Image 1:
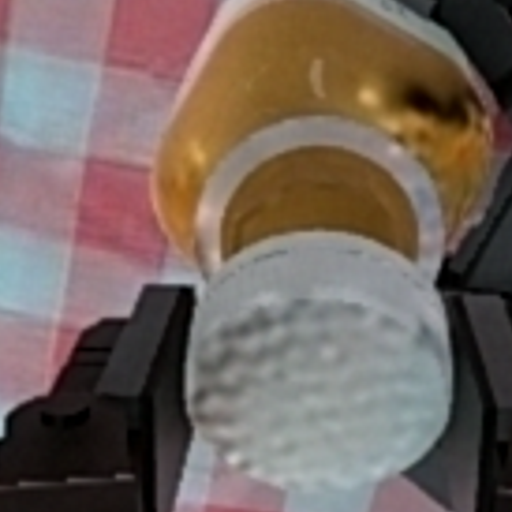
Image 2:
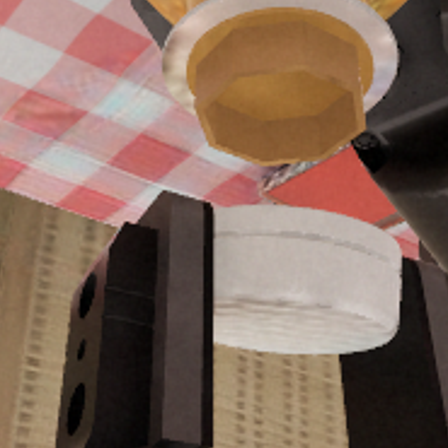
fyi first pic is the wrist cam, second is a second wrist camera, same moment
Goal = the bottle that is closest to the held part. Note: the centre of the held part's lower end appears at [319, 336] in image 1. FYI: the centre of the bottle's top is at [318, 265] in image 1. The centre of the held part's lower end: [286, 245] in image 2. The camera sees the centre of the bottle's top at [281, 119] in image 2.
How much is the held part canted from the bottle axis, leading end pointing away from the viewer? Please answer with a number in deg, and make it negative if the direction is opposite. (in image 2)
-10

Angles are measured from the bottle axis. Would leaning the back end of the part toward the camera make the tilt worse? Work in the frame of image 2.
No

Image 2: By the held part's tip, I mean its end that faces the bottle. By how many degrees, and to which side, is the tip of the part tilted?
6° to the right

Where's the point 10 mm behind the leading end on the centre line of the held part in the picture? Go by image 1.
[318, 383]

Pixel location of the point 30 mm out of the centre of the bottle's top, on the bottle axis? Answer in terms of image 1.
[317, 353]

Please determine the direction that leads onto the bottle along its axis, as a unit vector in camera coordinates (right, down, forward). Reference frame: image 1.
[0.02, -0.37, 0.93]

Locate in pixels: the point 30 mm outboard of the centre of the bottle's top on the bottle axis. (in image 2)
[287, 276]

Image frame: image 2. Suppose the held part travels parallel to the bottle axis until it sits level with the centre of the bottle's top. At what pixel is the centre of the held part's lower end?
[282, 120]

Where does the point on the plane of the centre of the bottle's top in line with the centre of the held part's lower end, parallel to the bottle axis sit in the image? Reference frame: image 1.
[320, 267]
